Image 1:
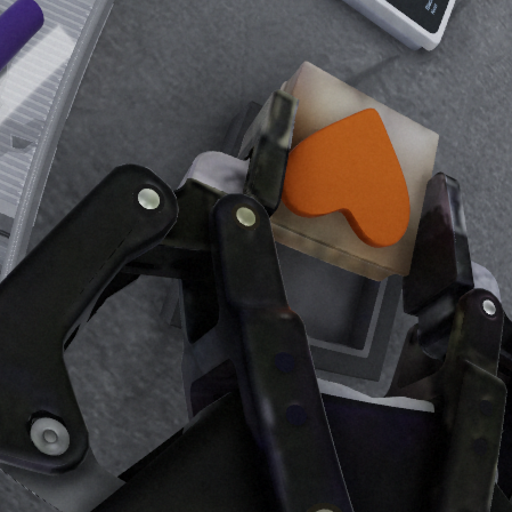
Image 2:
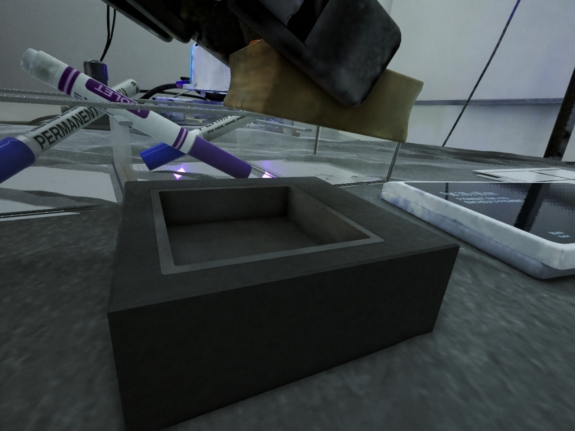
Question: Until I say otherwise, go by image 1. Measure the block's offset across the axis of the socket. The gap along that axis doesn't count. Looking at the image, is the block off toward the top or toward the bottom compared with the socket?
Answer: It's off toward the top of the image.
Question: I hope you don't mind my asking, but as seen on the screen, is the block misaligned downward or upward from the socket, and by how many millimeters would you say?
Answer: Upward, 27 mm
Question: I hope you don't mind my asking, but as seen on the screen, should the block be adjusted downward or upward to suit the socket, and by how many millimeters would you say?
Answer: Downward, 27 mm
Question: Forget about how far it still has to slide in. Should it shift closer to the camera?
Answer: No
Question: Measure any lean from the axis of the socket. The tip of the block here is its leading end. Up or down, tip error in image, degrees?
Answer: Down 6.0°
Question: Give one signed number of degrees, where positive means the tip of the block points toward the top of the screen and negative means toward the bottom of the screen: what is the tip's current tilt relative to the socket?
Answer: -6.0
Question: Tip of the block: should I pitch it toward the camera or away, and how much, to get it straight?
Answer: Away, 3.3°
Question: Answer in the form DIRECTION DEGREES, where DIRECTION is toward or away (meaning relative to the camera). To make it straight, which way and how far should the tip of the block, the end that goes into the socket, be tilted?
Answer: away 3.3
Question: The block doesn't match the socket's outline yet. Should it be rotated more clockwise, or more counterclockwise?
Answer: It should be rotated more counterclockwise.
